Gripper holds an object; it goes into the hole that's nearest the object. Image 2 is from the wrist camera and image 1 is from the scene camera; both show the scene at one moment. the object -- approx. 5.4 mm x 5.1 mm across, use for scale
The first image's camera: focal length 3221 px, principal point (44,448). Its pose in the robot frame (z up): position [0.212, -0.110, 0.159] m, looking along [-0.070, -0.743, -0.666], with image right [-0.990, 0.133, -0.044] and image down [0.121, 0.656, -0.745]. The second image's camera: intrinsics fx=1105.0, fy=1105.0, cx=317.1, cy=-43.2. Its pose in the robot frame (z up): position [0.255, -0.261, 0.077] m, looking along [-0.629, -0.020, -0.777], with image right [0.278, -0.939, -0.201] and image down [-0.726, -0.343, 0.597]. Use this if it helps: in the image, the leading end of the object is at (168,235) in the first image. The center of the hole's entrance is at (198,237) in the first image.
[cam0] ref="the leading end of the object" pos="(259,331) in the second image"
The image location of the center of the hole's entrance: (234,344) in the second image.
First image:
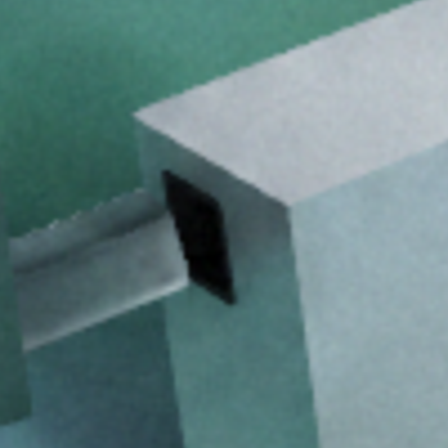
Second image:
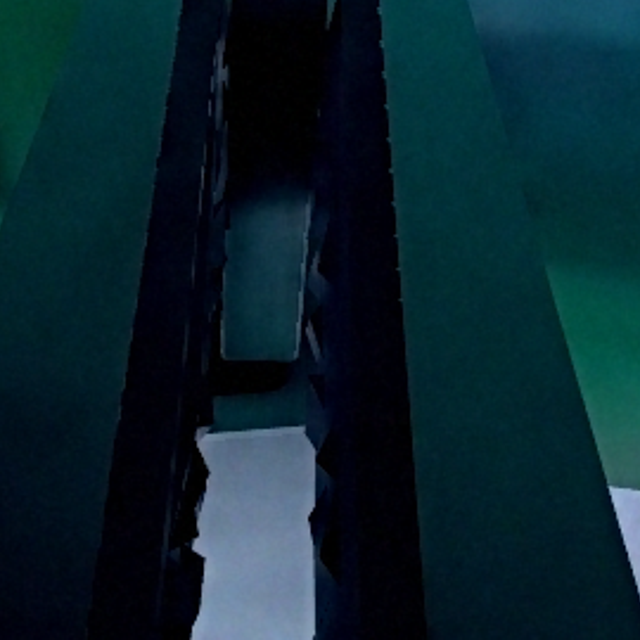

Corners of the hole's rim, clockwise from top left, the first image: (168,179), (217,209), (229,295), (181,265)
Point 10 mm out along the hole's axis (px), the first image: (61,294)
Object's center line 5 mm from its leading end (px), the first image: (96,265)
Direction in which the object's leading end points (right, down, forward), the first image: [0.91, -0.38, 0.16]
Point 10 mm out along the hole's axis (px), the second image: (209,248)
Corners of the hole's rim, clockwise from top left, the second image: (196,310), (277,302), (276,380), (189,388)
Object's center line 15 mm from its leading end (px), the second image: (269,158)
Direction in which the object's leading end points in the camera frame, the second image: [-0.06, 0.86, 0.50]
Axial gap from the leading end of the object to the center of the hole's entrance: 1.1 mm
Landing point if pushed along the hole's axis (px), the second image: (261,340)
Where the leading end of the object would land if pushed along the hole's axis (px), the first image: (183,229)
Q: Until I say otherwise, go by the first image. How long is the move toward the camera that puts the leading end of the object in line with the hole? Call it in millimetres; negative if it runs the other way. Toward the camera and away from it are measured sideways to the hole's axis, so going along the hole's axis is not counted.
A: 1.7
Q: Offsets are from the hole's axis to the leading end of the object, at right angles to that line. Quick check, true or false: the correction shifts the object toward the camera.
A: True
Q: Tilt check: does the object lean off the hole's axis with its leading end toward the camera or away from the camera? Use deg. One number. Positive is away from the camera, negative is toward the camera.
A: -12
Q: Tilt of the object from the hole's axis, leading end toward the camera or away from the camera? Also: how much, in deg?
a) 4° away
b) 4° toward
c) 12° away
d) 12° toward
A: d
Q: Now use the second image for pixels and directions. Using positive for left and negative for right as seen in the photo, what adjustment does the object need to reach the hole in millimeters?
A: +1.8 mm
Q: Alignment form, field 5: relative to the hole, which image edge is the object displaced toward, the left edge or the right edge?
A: Right edge
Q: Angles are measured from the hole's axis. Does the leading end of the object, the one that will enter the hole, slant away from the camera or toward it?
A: toward
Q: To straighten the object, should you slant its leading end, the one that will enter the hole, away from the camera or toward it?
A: away
